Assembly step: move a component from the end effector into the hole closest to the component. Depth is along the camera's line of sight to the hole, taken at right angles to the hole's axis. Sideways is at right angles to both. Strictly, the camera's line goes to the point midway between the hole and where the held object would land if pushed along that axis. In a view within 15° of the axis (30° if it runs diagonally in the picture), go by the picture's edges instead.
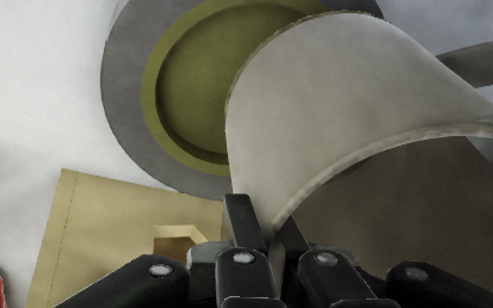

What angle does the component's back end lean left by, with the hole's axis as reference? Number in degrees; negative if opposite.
-3

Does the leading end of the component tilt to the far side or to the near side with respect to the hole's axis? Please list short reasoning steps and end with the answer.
Leading end at [320, 106]
50 mm back along its center line: [354, 168]
If it were straight, that would be at [349, 179]
The difference has a component of 8.5 px to the near side
At about 2.18 px/mm, that's 8.5 / 2.18 = 3.9 mm
Its back end leans asin(3.9 / 50) = 4° that way, so its leading end points to the far side
So: far side
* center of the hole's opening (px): [245, 91]
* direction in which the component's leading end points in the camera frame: [-0.05, -0.55, 0.83]
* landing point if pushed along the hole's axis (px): [308, 75]
